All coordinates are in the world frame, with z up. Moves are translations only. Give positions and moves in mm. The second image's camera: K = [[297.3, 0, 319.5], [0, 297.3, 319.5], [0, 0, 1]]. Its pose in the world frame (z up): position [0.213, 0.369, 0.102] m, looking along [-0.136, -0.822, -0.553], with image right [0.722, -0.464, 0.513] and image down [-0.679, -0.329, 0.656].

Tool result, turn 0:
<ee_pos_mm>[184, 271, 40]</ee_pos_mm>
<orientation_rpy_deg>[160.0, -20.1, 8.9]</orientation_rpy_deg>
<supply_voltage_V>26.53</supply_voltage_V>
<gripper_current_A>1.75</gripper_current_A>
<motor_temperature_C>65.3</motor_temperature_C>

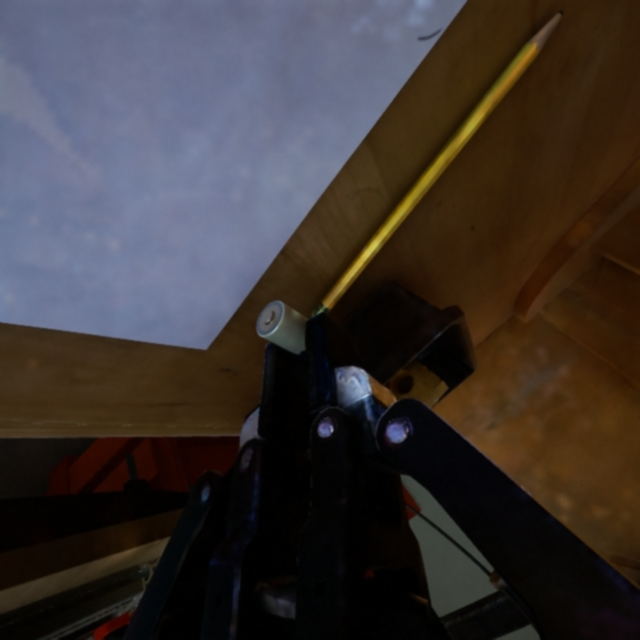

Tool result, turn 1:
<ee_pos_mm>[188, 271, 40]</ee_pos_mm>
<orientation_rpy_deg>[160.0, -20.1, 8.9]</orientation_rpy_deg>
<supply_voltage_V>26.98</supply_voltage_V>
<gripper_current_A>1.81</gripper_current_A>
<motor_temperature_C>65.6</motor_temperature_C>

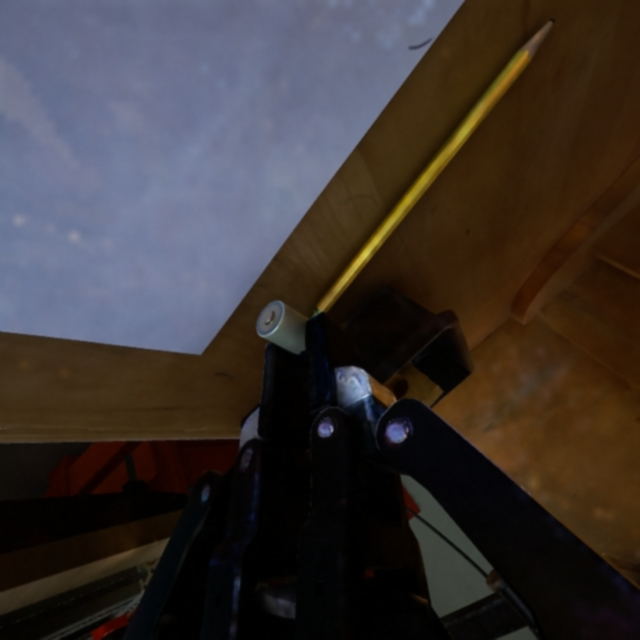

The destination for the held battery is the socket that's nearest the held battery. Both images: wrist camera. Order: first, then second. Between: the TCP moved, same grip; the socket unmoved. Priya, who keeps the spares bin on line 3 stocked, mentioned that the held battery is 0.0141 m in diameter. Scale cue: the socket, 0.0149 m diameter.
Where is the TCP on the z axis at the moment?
40 mm
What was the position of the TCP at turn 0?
[184, 271, 40]
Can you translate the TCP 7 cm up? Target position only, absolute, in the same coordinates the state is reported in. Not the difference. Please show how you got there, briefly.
Now at [188, 271, 40]
Move by [0, 0, 70]
x: 188 + 0 = 188
y: 271 + 0 = 271
z: 40 + 70 = 110
Answer: [188, 271, 110]
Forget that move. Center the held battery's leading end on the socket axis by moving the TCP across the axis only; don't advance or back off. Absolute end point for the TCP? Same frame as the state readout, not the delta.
[192, 271, 45]
